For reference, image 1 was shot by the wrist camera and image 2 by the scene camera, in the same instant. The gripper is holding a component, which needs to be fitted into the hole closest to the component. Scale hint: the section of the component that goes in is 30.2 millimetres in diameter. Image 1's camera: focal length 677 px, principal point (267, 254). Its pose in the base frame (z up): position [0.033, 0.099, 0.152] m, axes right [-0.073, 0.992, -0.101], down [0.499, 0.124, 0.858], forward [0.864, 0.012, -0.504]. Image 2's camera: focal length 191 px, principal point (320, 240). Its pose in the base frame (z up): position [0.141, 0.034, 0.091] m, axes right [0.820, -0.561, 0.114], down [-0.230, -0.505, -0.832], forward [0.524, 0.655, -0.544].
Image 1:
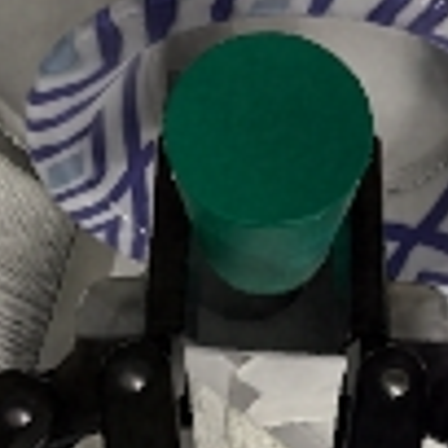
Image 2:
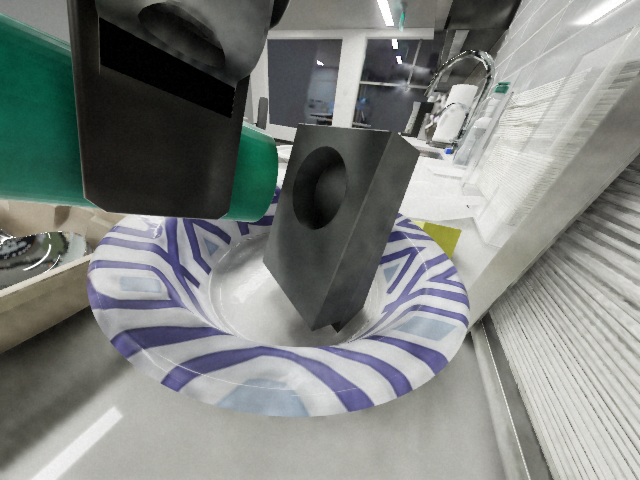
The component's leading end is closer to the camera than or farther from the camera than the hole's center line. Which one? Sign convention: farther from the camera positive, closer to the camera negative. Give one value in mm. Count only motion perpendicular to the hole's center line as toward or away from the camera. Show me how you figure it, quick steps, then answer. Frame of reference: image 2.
Image 2: leading end at (256, 178), hole at (315, 189)
Image 1: leading end at (264, 229), hole at (246, 258)
Let g be the gap along the axis, d the offset away from image 2's camera, and s the offset downward in image 2
s ≈ 1.6 mm
In image 2 it looks 20.1 mm out along the axis: 0.79 g + 0.61 d - 0.01 s = 20.1
In image 1 it looks 3.8 mm across the axis (right is positive): 0.99 d - 0.1 s = 3.8
Solving: g = 22.4 mm, d = 4.0 mm
Final answer: 4.0
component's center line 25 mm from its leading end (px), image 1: (267, 197)
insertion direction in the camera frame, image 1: [-0.04, 0.22, 0.97]
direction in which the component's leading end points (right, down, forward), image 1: [-0.02, 0.21, 0.98]
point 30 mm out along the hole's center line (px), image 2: (238, 168)
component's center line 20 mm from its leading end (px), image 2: (185, 160)
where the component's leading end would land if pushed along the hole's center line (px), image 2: (308, 191)
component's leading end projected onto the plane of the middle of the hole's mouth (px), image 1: (261, 252)

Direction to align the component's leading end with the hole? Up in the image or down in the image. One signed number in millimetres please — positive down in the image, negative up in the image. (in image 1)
1.9

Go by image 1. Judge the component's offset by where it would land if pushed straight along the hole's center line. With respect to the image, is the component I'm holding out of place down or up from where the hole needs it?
up
